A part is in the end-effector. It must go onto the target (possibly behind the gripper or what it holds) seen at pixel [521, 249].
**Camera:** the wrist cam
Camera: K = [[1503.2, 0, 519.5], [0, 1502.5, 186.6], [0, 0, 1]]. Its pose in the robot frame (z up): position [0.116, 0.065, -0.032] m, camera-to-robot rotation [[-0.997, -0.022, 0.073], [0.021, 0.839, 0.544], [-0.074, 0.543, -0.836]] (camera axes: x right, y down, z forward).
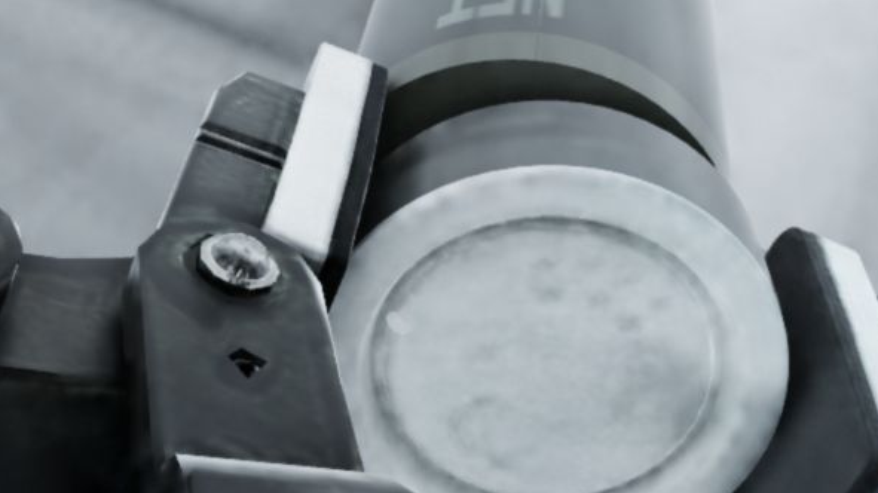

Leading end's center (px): x=543, y=301
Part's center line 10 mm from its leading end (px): x=546, y=364
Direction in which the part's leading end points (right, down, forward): [-0.01, -0.48, 0.88]
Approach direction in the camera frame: [0.07, -0.54, 0.84]
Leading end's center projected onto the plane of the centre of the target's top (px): x=547, y=263
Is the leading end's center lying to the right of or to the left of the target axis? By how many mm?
Right, 2.6 mm
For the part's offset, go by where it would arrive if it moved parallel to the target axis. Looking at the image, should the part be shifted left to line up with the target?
Yes
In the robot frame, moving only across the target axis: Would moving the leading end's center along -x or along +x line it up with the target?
+x
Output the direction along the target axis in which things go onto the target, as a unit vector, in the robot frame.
[0.00, 0.00, -1.00]
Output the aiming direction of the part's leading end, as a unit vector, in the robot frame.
[0.09, 0.08, -0.99]
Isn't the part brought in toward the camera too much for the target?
No
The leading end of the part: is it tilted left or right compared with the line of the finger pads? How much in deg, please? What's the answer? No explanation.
0°
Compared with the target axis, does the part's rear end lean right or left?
Right
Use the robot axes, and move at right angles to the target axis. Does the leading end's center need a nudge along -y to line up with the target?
Yes
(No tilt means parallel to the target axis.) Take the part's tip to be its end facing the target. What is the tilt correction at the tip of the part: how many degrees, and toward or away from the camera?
5° toward the camera
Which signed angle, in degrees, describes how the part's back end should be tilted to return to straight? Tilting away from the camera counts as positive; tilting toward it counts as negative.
+5°
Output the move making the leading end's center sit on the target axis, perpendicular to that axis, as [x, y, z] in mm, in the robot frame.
[2.4, -1.6, 0.0]
